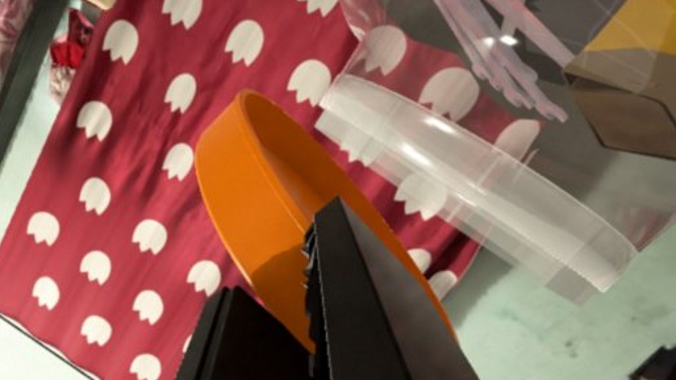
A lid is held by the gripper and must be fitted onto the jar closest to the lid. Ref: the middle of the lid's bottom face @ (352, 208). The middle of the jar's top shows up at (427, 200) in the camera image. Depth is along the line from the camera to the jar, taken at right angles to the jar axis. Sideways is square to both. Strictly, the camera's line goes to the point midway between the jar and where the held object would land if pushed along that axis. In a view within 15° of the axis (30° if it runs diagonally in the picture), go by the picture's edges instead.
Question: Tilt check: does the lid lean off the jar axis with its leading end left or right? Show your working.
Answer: Leading end at (352, 208)
10 mm back along its center line: (331, 224)
If it were straight, that would be at (337, 229)
The difference has a component of 7.2 px left
At about 2.69 px/mm, that's 7.2 / 2.69 = 2.7 mm
Its back end leans asin(2.7 / 10) = 16° that way, so its leading end points right
So: Right
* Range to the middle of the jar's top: 13.8 cm
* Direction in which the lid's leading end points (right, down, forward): [0.74, -0.62, -0.27]
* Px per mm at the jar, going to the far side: 0.2
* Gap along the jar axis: 17.0 mm
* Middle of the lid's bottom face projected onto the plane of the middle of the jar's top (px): (380, 170)
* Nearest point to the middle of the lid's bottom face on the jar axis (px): (399, 235)
